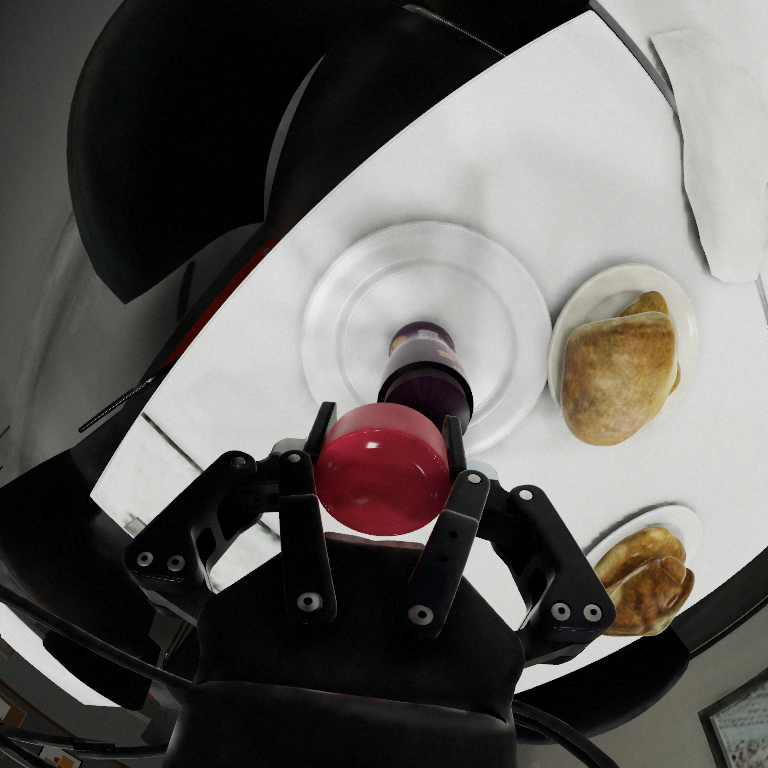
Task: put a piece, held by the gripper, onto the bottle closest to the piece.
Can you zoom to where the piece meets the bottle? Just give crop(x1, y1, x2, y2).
crop(280, 330, 530, 580)
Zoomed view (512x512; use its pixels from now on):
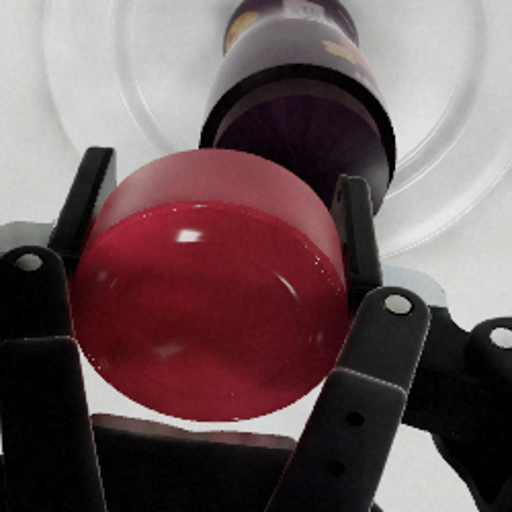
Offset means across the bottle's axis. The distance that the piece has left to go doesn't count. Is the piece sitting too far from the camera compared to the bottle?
Yes
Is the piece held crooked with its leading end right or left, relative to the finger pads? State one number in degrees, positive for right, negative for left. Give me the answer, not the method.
0
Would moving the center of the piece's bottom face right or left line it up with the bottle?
Right
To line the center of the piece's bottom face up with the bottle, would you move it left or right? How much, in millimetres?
Right, 17 mm
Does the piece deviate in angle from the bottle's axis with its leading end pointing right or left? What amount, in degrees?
0°
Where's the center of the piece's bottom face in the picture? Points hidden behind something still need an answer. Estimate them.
(215, 260)
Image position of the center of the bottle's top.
(299, 179)
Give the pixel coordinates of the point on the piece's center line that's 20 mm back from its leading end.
(207, 321)
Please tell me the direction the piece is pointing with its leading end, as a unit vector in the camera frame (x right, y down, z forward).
[0.07, -0.37, 0.92]
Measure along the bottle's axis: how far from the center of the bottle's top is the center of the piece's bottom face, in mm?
32 mm
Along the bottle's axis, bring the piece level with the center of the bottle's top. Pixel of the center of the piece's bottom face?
(225, 188)
